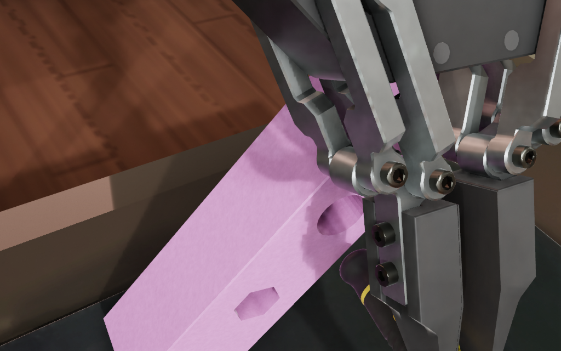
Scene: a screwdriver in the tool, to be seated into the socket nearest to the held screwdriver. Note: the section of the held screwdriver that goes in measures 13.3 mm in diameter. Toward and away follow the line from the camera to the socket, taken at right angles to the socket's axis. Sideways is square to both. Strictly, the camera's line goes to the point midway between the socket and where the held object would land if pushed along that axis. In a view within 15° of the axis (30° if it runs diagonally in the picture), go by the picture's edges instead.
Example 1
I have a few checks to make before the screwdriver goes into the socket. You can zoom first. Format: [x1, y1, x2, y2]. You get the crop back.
[260, 140, 410, 290]
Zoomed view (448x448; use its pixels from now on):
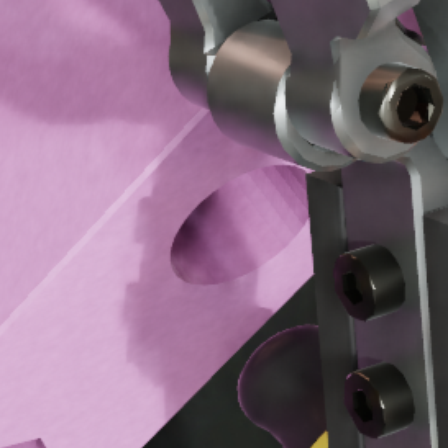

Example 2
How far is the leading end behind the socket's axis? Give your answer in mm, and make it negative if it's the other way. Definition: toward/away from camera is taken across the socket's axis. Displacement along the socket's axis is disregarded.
8.3

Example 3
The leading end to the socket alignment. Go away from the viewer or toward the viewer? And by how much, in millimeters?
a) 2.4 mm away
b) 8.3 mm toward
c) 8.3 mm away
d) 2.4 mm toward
b

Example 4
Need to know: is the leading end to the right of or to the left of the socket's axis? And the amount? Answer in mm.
5.2 mm left

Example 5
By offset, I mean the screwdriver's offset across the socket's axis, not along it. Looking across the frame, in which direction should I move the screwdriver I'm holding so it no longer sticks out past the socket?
To the right.

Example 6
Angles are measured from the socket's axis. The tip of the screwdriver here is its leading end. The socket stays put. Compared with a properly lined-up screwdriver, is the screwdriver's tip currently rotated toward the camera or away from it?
The tip is rotated 3° away from the camera.

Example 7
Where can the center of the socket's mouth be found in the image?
(243, 226)

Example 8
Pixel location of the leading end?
(278, 358)

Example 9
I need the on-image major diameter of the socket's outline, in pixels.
167

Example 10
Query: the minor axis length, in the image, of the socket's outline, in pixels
88

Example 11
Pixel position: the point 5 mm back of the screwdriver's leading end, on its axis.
(304, 390)

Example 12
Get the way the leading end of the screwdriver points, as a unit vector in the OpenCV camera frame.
[-0.46, -0.59, 0.66]

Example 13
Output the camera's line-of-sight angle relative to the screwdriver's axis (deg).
59

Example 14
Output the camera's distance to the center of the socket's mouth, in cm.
20.3 cm

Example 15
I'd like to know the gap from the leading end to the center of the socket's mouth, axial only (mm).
11.1

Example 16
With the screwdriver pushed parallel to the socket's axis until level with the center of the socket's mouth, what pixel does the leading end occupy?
(227, 285)
